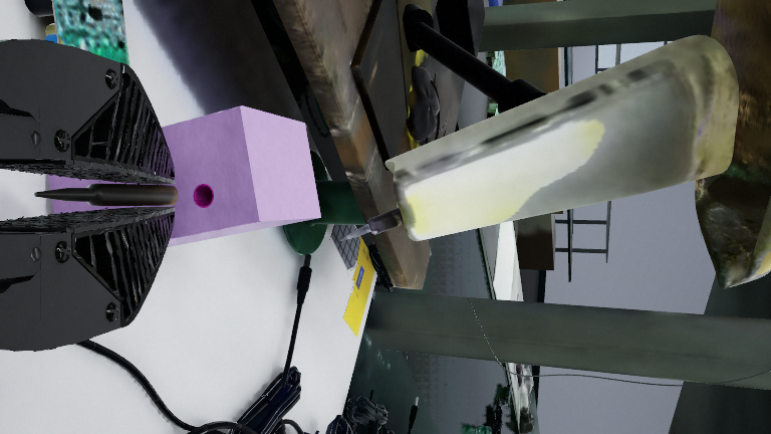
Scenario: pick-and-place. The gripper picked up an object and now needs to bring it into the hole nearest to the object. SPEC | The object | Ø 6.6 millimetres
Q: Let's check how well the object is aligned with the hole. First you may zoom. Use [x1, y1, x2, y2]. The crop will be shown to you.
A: [60, 80, 230, 250]
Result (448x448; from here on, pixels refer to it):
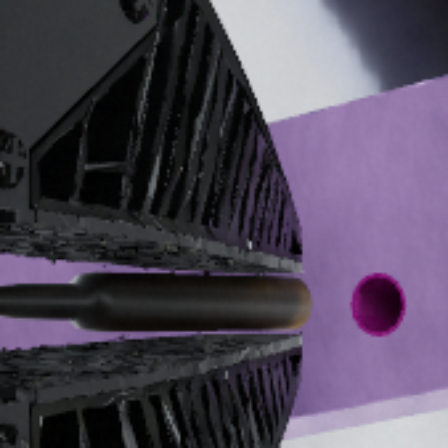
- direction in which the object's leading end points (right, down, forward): [0.52, -0.02, 0.85]
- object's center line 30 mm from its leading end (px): [70, 301]

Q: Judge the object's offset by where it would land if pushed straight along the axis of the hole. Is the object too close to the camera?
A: No.
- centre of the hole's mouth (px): [378, 304]
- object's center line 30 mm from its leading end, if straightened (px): [116, 300]
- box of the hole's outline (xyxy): [354, 276, 402, 332]

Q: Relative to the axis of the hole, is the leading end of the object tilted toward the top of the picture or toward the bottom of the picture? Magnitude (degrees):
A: 0°
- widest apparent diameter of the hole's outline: 56 px
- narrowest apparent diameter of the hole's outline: 47 px
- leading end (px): [294, 303]
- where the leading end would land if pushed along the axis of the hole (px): [365, 304]

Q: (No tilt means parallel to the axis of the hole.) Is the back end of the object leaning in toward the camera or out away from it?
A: away

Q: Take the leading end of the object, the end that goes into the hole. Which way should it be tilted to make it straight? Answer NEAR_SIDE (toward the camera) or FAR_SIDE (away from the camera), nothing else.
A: FAR_SIDE
